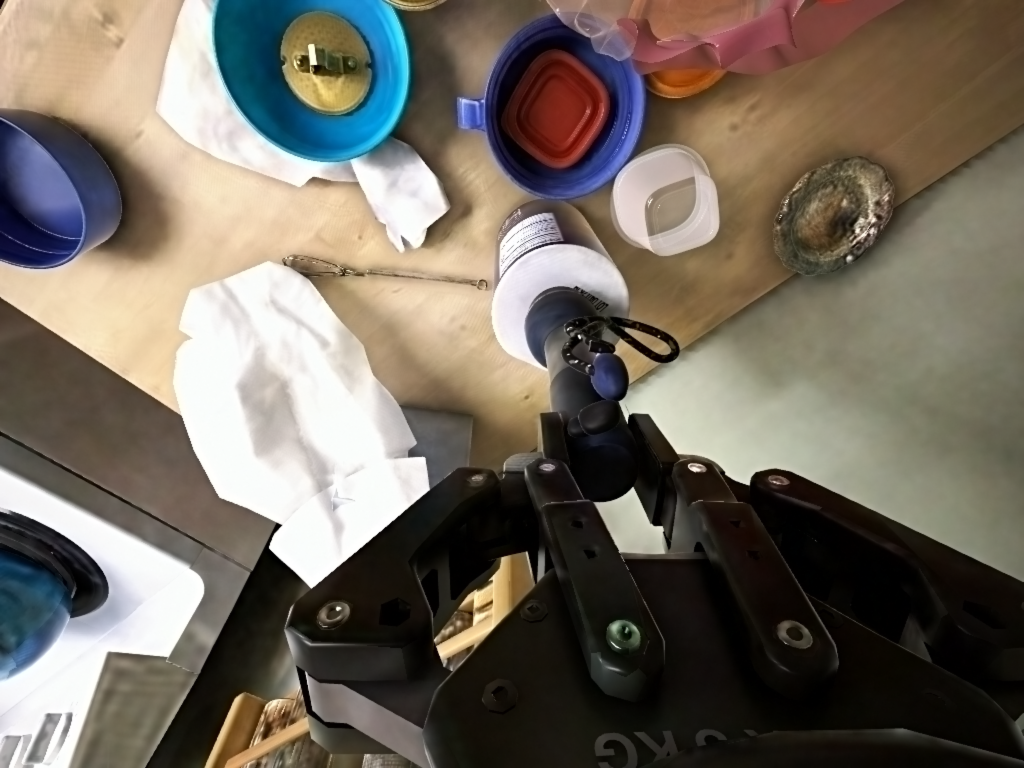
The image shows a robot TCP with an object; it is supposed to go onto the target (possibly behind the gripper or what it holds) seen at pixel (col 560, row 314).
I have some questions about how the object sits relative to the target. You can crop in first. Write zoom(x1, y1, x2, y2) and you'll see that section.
zoom(420, 180, 790, 550)
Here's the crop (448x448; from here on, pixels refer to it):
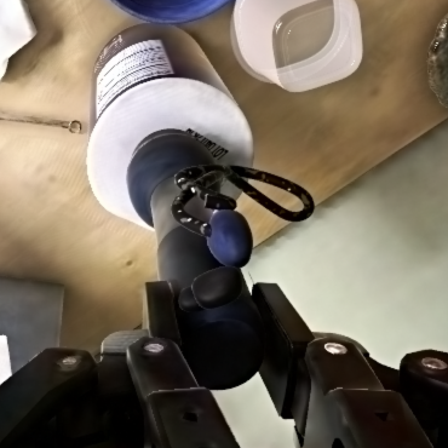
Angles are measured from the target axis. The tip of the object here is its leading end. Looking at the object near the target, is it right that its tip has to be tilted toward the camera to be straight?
Yes
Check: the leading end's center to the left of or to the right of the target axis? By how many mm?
left, 1.4 mm
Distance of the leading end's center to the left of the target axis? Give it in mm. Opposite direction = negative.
+1.4
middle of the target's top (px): [170, 162]
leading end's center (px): [168, 166]
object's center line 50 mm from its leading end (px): [179, 204]
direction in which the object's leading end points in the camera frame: [0.00, -0.45, 0.89]
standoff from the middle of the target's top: 6.0 mm
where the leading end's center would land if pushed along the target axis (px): [167, 161]
